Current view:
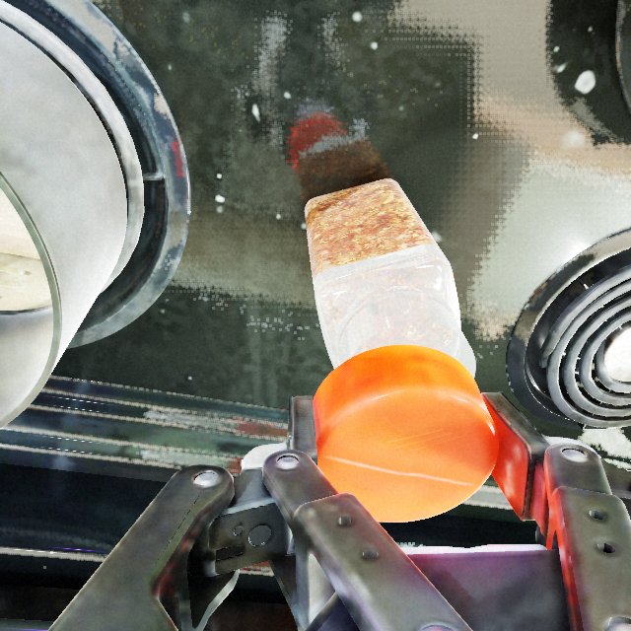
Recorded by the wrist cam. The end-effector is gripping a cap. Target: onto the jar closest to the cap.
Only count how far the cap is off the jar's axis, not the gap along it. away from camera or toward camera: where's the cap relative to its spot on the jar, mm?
toward camera, 9 mm

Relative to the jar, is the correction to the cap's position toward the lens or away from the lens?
Away from the lens

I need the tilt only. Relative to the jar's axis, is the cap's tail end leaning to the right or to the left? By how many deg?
1° left

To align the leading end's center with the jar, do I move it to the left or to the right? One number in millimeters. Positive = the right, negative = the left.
9

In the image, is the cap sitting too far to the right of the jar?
No
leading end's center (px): x=393, y=413
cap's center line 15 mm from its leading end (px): x=402, y=446
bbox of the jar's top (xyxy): [343, 322, 476, 427]
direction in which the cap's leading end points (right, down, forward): [-0.04, -0.52, 0.85]
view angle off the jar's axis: 41°
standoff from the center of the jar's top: 24 mm
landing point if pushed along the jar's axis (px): x=381, y=368
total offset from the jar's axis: 12 mm
